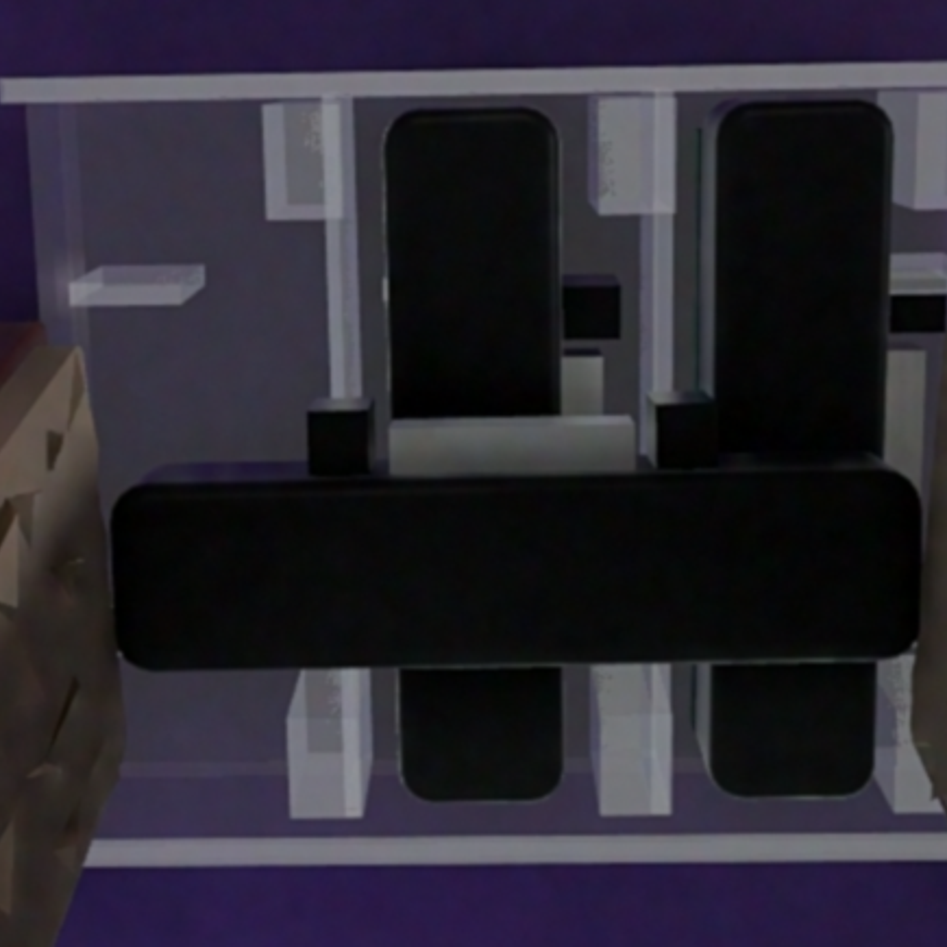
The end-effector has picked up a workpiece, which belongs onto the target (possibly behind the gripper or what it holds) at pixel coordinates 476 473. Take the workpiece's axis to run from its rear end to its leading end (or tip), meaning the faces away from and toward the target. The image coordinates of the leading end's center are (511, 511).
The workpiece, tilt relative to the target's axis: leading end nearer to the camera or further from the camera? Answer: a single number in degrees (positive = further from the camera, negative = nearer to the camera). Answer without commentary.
5
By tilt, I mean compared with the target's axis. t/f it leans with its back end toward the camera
true
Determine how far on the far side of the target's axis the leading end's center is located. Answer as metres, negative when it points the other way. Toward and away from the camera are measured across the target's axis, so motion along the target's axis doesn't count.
0.001
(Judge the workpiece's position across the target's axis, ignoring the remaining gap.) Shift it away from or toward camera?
Toward
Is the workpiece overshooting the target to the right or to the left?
right
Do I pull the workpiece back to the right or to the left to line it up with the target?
left
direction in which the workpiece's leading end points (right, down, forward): [0.02, -0.08, 1.00]
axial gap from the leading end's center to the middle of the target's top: 0.003 m
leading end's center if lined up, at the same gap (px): (476, 486)
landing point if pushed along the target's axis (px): (511, 497)
